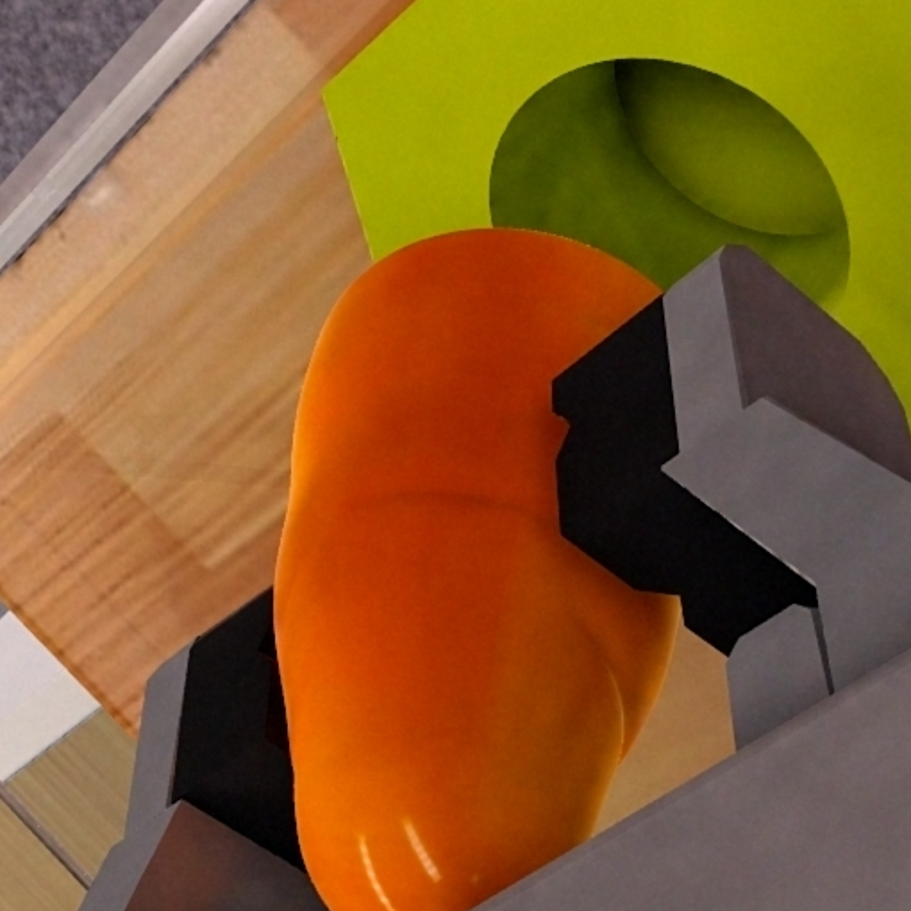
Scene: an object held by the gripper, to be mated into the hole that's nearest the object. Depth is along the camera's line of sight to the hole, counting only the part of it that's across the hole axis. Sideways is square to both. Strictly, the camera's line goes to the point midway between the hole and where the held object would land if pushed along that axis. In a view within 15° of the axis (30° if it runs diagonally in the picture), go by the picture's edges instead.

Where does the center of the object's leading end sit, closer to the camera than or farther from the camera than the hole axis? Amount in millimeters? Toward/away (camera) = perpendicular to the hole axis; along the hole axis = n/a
1.9 mm farther
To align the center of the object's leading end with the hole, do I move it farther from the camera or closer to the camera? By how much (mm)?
1.9 mm closer
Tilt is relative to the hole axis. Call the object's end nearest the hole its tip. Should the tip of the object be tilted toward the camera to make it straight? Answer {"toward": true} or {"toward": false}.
{"toward": true}
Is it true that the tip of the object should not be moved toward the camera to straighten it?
No
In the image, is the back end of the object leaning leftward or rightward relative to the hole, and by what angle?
Rightward, 11°
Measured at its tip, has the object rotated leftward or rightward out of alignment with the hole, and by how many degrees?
Leftward, 11°
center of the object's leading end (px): (517, 408)
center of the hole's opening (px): (662, 232)
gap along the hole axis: 29.8 mm
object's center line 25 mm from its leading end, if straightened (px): (382, 590)
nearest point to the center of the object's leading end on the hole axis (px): (540, 400)
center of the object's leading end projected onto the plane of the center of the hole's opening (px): (641, 241)
